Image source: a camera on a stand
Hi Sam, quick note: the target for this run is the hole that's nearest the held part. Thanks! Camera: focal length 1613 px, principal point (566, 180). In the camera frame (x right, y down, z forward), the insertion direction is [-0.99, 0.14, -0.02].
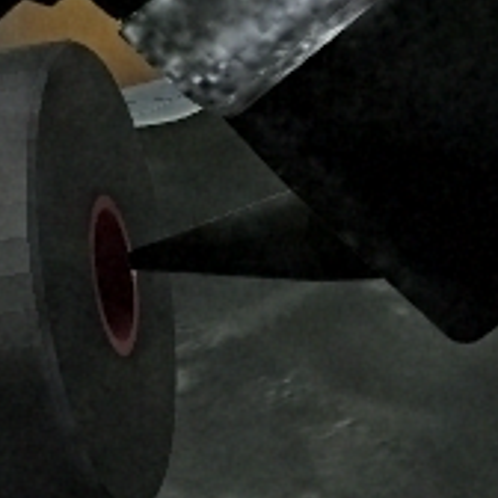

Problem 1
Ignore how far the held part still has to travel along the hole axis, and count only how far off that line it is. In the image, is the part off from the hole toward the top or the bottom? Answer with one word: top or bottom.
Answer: top
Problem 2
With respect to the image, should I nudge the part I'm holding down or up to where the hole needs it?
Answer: down
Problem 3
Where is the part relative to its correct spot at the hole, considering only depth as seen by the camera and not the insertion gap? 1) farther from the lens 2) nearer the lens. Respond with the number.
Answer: 2
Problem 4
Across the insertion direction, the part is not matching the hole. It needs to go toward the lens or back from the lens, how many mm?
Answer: Back from the lens, 3.3 mm.
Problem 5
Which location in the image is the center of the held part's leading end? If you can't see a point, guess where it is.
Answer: (127, 261)
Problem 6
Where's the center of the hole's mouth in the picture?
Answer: (114, 274)
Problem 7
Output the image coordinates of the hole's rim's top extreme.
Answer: (105, 208)
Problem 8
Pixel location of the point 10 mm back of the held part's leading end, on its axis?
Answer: (253, 241)
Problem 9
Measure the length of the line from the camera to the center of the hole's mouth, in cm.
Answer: 13.7 cm
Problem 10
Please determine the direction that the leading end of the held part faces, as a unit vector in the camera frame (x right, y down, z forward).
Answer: [-0.99, 0.15, -0.07]
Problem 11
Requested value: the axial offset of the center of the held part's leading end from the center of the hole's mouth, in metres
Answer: 0.0020
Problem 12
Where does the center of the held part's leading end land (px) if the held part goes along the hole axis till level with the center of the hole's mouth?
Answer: (102, 264)
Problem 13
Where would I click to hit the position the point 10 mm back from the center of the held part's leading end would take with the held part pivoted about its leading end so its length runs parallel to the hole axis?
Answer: (252, 243)
